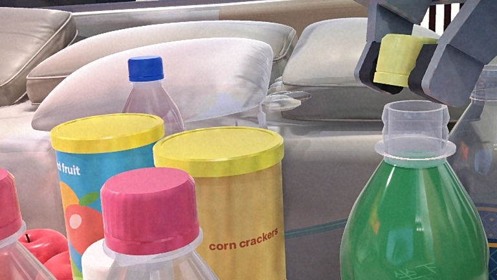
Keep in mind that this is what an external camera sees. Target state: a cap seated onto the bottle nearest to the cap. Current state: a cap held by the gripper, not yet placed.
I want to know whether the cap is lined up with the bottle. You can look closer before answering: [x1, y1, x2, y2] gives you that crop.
[360, 20, 480, 140]
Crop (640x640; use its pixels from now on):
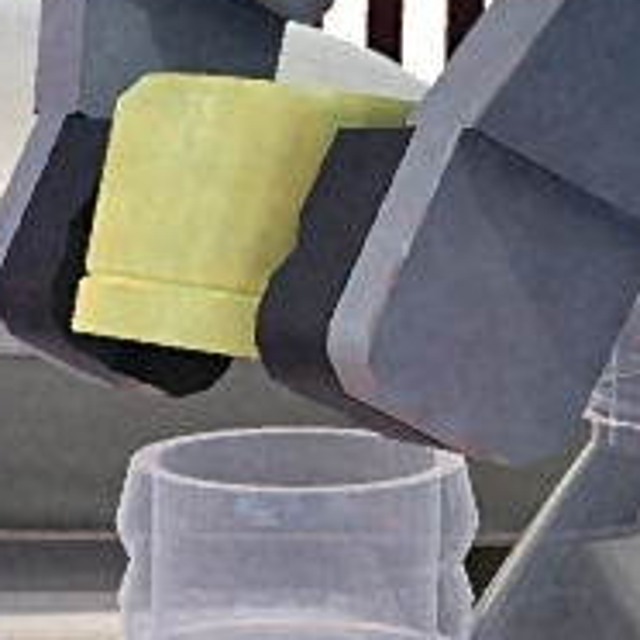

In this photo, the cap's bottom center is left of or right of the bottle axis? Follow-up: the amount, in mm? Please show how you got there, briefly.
Bottom at (279, 361), bottle at (296, 458)
Gap along the axis ≈ 9.0 mm
Pushed straight on, it lands at (277, 478)
Its miss has a component of 18.1 px left
Scale that way ≈ 13.48 px/mm
Offset = 18.1 / 13.48 = 1.3 mm
Answer: 1.3 mm left

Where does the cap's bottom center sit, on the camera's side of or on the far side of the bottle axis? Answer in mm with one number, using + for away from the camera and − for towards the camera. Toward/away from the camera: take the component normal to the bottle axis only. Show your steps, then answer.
Bottom at (279, 361), bottle at (296, 458)
Gap along the axis ≈ 9.0 mm
Pushed straight on, it lands at (277, 478)
Its miss has a component of 20.3 px towards the camera
Scale that way ≈ 2.65 px/mm
Offset = 20.3 / 2.65 = 7.7 mm
Answer: -7.7

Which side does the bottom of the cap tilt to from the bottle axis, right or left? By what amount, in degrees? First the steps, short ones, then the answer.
Bottom at (279, 361)
10 mm back along its center line: (304, 228)
If it were straight, that would be at (281, 227)
The difference has a component of 22.8 px right
At about 13.91 px/mm, that's 22.8 / 13.91 = 1.6 mm
Its rear end leans asin(1.6 / 10) = 9° that way, so its bottom points left
Answer: 9° left

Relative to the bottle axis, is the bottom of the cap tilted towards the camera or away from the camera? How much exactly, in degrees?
10° towards

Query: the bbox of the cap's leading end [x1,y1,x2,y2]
[71, 329, 491, 394]

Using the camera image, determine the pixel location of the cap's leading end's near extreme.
(284, 363)

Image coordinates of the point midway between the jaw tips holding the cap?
(212, 406)

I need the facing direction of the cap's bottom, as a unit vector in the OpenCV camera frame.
[-0.15, 0.98, 0.13]

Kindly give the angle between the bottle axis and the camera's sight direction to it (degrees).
78

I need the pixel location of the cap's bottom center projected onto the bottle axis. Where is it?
(297, 344)
